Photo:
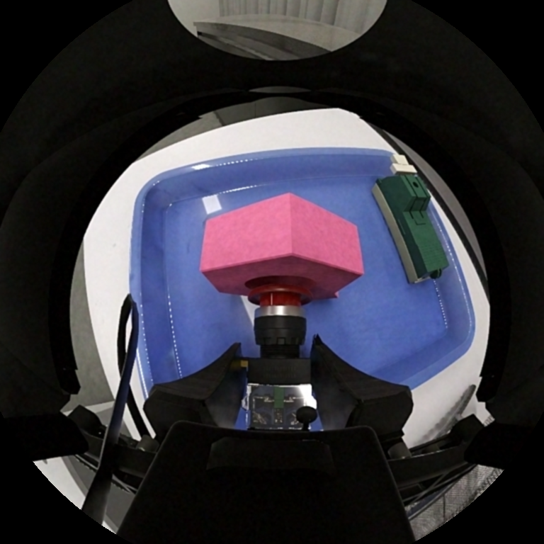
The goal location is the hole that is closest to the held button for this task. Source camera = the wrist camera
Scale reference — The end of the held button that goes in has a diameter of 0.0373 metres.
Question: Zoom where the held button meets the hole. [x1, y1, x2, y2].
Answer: [150, 190, 420, 460]
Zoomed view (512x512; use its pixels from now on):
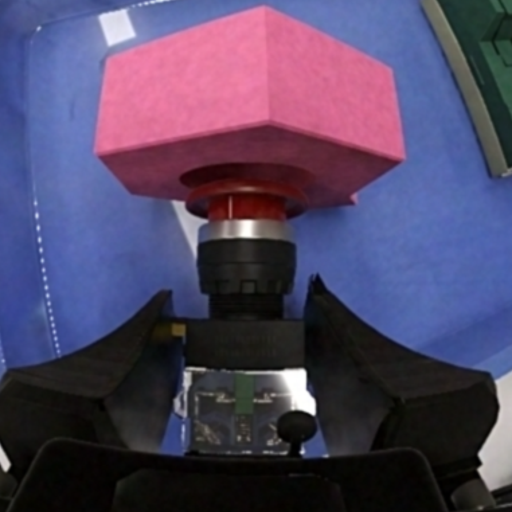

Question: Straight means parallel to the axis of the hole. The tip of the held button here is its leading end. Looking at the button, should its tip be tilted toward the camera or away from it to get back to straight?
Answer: toward

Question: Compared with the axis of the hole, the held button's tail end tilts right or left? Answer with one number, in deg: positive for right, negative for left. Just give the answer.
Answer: 0

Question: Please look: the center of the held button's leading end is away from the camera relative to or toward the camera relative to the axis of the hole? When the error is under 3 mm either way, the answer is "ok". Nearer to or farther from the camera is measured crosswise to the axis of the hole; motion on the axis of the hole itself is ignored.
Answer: away

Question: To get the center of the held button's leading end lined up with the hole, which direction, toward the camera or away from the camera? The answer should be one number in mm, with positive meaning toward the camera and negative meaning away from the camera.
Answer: 5.0
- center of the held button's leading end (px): (246, 190)
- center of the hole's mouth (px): (247, 181)
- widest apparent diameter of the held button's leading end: 102 px
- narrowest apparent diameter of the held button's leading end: 31 px
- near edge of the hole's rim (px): (247, 162)
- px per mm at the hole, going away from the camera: 0.8
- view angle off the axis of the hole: 76°
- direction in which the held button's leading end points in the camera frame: [0.02, -0.92, 0.39]
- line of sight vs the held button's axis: 72°
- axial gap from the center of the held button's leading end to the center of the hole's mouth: 1.5 mm
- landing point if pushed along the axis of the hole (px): (246, 185)
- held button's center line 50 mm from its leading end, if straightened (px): (246, 356)
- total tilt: 5°
